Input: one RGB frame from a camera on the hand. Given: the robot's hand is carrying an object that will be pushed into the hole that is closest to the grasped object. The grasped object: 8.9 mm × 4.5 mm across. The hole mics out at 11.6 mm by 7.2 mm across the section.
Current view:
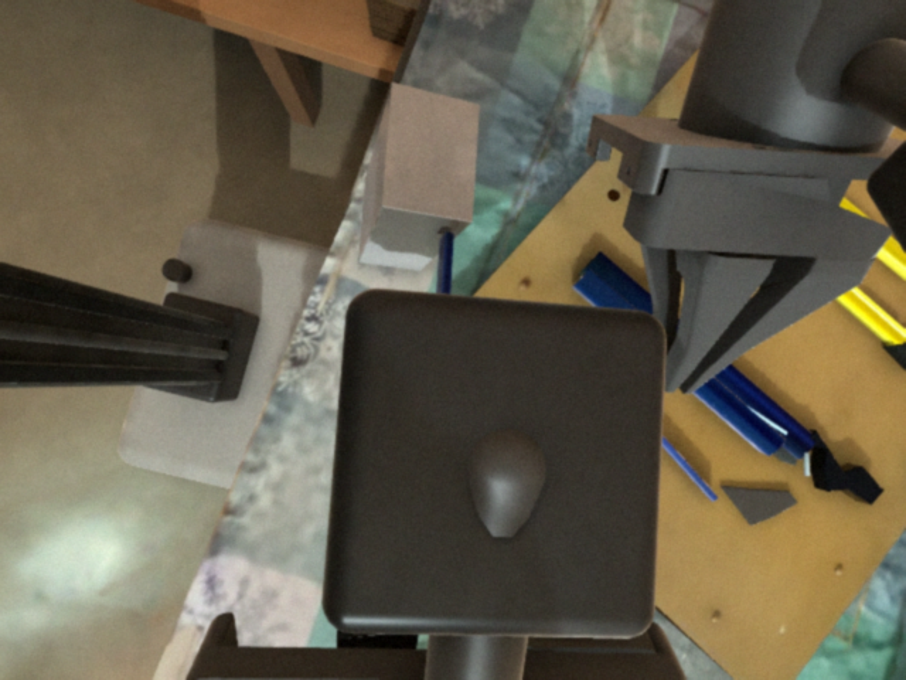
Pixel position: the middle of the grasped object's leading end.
[446, 236]

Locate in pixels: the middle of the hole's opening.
[446, 230]

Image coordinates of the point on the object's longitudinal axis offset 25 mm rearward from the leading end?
[443, 284]

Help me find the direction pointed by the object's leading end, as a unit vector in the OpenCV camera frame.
[0.05, -0.97, 0.25]

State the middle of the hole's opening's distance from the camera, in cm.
22.3 cm

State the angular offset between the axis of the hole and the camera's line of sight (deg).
71°

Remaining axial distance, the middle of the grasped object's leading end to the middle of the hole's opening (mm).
1.9 mm

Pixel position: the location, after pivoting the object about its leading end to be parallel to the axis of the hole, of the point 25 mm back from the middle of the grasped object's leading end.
[443, 287]

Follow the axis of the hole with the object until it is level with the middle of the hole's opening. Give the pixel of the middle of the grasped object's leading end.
[447, 232]

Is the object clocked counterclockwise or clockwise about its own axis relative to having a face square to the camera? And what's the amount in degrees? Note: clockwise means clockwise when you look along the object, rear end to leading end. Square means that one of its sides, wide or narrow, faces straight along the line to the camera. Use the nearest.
Can't tell exactly from this view: somewhere between 28° clockwise and 8° counterclockwise. I'd look again from closer, or from another side.

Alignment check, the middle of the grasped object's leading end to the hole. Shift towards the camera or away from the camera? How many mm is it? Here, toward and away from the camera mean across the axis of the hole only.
towards, 2.0 mm

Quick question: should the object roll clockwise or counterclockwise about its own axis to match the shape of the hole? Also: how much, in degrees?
Unclear from this view: somewhere between 3° clockwise and 33° counterclockwise. A closer look or another angle would help.
